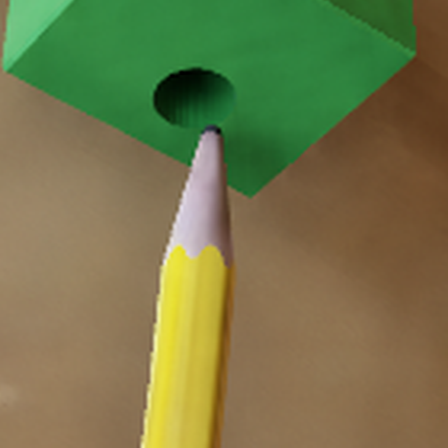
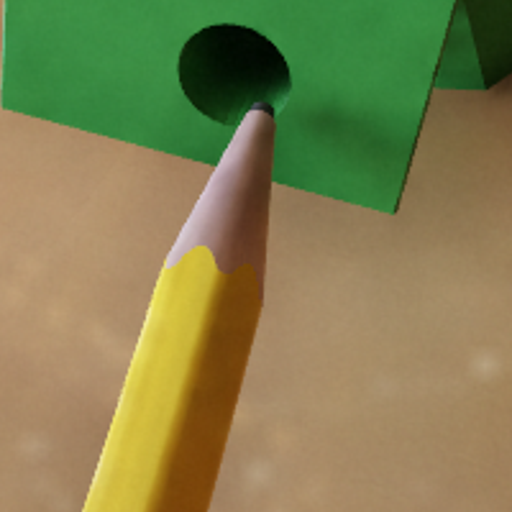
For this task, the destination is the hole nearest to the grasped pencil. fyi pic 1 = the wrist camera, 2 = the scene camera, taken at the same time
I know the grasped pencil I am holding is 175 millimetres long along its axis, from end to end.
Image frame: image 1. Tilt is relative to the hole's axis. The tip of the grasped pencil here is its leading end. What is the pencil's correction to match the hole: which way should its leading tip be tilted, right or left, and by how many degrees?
Left, 5 degrees
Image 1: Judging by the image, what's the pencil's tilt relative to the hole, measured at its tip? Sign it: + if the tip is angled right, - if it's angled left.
5°
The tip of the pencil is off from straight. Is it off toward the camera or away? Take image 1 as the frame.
toward
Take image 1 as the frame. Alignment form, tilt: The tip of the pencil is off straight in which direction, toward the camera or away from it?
The tip is off straight by 10° toward the camera.
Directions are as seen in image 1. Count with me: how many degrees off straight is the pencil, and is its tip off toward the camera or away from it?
10 degrees, toward the camera.
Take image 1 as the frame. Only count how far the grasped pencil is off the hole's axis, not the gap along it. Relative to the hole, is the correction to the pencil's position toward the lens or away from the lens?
Toward the lens
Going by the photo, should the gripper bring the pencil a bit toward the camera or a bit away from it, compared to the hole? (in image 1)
A bit toward the camera, 2.0 mm.
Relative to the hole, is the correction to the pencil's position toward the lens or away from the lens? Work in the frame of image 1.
Toward the lens
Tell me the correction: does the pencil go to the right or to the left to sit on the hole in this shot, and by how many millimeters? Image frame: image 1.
To the left, 1.9 millimeters
